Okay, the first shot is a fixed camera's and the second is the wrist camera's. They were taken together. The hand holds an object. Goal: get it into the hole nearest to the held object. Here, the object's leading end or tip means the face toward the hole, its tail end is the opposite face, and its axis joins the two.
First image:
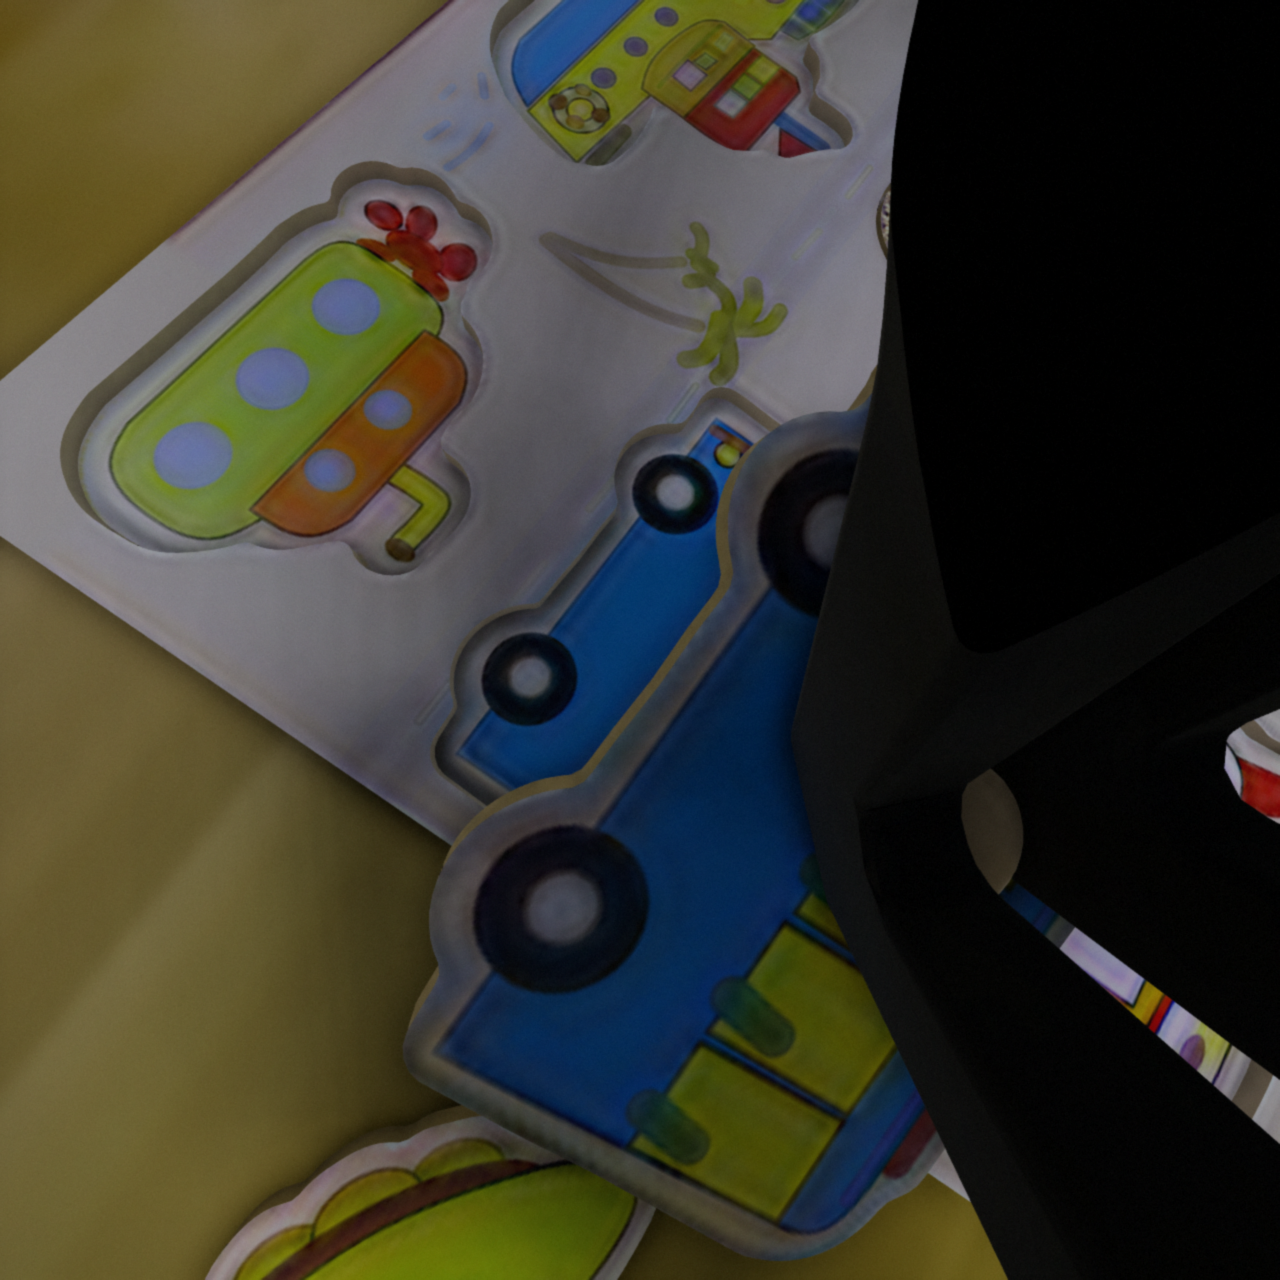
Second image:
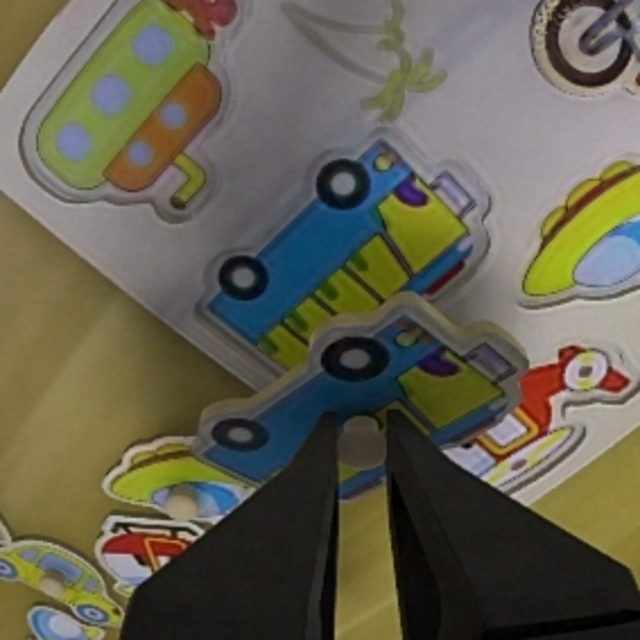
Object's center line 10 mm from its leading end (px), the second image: x=360, y=447
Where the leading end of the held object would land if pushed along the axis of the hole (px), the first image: x=750, y=767
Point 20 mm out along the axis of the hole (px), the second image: x=351, y=302
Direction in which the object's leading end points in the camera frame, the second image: [-0.04, -0.69, 0.73]
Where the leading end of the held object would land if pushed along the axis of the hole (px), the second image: x=350, y=340
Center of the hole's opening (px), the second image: x=347, y=267
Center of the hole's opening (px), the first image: x=713, y=619
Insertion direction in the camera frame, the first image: [-0.13, 0.18, 0.98]
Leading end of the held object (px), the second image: x=358, y=412
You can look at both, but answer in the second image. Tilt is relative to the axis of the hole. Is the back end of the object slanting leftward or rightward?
It slants leftward.
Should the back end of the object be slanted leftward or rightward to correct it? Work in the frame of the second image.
It should be slanted rightward.
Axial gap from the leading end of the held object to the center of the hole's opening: 32 mm
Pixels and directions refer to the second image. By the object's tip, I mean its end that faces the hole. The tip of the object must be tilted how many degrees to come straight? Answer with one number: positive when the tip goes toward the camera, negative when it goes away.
-15°
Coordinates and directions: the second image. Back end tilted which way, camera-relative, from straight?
Away from the camera.
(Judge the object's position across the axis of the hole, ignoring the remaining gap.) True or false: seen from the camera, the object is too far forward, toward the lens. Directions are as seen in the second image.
False
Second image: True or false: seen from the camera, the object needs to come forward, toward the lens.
True
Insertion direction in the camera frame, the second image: [-0.06, -0.47, 0.88]
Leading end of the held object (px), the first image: x=861, y=778
